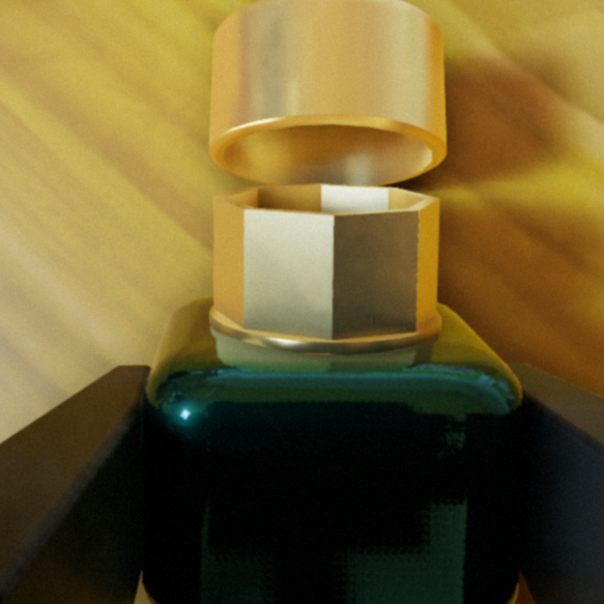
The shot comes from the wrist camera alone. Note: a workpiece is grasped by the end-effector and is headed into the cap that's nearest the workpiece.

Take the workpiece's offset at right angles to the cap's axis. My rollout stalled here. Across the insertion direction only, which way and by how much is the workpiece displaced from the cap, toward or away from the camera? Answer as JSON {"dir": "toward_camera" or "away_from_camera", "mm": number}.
{"dir": "toward_camera", "mm": 12.6}

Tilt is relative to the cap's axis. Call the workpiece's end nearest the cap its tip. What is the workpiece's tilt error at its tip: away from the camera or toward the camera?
The tip is off by 22° toward the camera.
